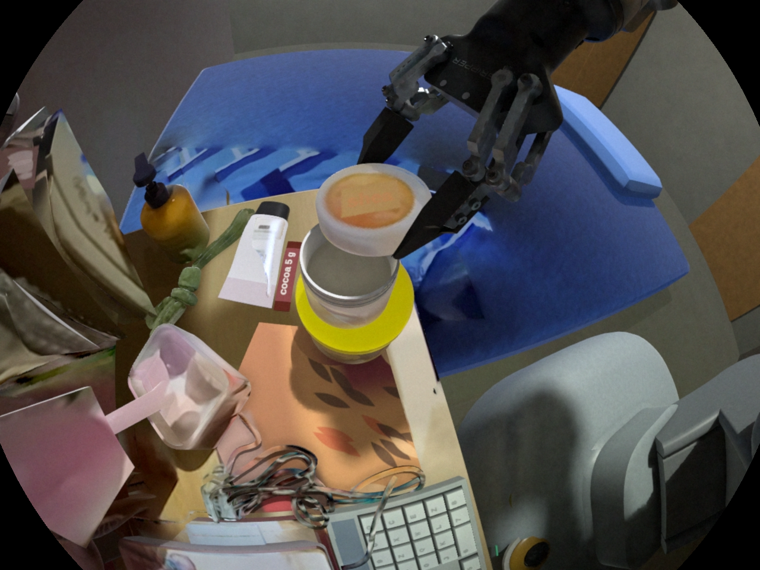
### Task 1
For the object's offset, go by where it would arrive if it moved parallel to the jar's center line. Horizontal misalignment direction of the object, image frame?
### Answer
right
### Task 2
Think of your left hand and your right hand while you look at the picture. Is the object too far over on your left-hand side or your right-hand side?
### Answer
It's too far over on the right-hand side.
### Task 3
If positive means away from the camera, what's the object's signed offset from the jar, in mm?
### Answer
+23.6 mm
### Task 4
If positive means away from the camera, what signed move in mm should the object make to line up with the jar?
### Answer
-23.6 mm
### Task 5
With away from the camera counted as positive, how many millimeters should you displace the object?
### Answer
-23.6 mm
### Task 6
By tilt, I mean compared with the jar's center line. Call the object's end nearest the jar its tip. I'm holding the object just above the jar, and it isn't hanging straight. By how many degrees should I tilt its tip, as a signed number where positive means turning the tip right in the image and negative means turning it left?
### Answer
-6.5°
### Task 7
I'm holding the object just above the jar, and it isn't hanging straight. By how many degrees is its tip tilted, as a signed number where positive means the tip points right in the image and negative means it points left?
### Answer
6.5°
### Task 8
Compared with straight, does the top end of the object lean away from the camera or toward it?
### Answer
away
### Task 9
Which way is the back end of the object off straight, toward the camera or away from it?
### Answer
Away from the camera, by 5.4°.
